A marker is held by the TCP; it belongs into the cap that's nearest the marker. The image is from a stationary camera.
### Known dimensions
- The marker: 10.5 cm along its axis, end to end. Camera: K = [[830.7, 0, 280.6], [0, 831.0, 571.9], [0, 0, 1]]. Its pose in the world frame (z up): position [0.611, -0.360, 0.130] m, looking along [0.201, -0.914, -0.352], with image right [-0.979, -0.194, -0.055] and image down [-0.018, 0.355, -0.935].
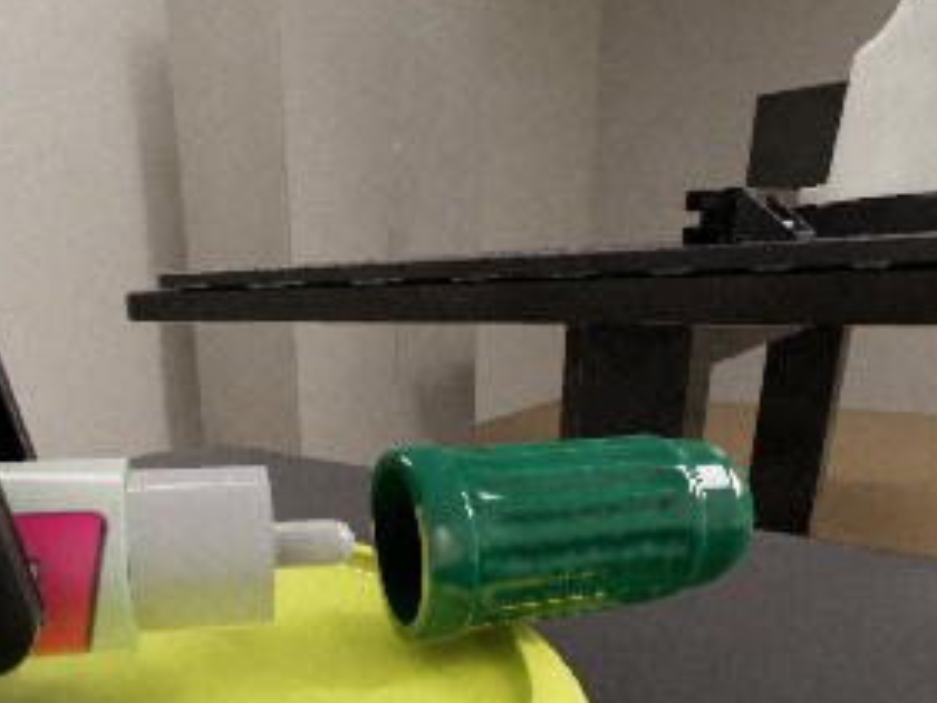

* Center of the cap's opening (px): (396, 546)
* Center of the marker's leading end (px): (354, 542)
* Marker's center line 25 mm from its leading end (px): (57, 556)
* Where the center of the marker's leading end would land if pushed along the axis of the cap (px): (415, 535)
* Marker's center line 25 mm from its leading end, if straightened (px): (57, 576)
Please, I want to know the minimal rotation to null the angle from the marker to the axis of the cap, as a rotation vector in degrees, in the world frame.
[-1, 3, 3]
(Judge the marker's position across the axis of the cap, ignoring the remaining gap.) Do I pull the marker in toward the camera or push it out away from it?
Push it out away from the camera, 6 mm.
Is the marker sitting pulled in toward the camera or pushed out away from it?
Pulled in toward the camera, 6 mm.
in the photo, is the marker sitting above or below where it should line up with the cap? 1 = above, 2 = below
1
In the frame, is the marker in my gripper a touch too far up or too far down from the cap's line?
up
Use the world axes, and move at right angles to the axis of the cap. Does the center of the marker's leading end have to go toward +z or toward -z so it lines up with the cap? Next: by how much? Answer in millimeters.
-z, 3 mm
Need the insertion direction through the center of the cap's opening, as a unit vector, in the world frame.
[-0.93, -0.36, 0.00]
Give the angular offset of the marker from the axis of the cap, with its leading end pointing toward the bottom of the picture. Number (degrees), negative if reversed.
4
